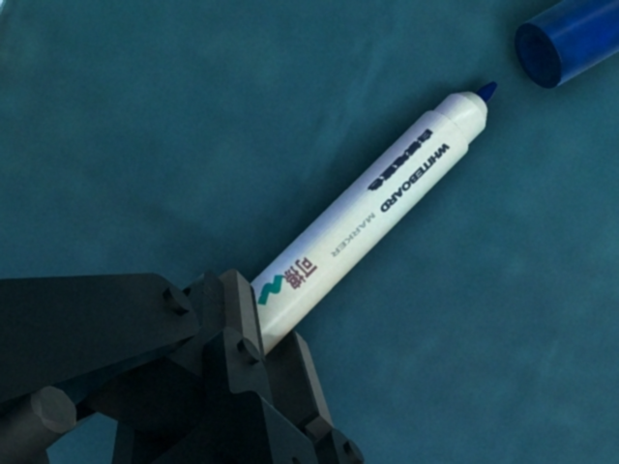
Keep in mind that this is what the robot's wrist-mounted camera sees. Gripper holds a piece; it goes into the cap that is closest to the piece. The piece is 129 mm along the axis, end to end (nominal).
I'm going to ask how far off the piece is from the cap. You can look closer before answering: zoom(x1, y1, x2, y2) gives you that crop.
zoom(399, 0, 619, 220)
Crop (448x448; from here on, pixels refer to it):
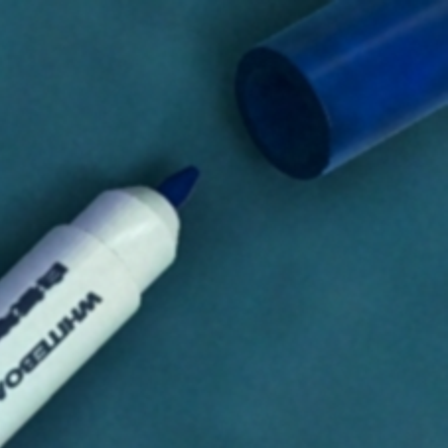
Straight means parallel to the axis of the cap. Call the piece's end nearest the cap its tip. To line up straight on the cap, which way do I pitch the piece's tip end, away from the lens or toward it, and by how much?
Toward the lens, 7°
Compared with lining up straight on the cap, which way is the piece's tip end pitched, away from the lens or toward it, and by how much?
Away from the lens, 7°
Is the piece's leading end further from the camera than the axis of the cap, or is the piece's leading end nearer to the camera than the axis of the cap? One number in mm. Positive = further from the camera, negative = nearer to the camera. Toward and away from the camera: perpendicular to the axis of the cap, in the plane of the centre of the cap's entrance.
4.9
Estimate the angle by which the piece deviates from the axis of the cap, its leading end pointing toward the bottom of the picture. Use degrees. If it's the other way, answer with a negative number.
-14
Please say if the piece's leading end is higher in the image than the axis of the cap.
No
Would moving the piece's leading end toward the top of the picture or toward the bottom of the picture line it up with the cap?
Up
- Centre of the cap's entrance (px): (279, 116)
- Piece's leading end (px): (194, 170)
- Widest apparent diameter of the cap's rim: 104 px
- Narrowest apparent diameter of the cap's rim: 57 px
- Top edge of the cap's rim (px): (254, 70)
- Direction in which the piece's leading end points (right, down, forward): [0.71, -0.69, 0.15]
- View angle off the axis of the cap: 61°
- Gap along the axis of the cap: 11.4 mm
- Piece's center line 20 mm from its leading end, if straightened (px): (68, 242)
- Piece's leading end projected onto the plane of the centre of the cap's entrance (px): (264, 130)
